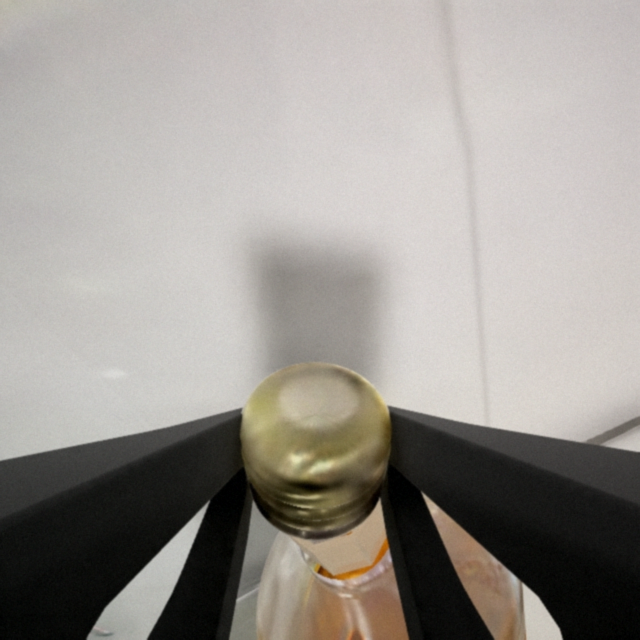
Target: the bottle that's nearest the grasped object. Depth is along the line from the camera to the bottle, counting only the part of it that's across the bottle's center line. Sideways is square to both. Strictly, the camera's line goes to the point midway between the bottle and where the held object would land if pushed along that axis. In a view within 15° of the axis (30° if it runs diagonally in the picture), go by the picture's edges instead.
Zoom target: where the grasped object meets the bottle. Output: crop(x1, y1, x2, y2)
crop(170, 400, 410, 640)
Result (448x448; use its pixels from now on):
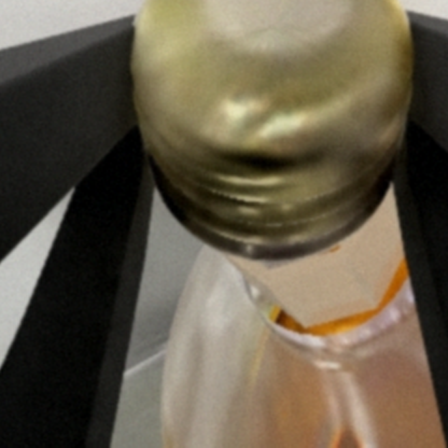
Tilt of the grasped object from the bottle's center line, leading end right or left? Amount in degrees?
16 degrees left
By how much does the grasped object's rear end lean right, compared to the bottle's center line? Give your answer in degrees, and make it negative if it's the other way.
16
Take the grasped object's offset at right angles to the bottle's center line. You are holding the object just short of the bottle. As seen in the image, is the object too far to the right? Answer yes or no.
Yes
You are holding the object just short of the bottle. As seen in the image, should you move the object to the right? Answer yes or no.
No
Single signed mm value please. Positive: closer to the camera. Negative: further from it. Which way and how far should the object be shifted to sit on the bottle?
1.8
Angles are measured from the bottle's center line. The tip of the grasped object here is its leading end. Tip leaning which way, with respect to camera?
Away from the camera.
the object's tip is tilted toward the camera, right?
no
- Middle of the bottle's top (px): (291, 175)
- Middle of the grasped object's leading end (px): (273, 124)
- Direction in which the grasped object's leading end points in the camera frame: [-0.03, 0.76, 0.65]
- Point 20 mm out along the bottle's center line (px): (231, 86)
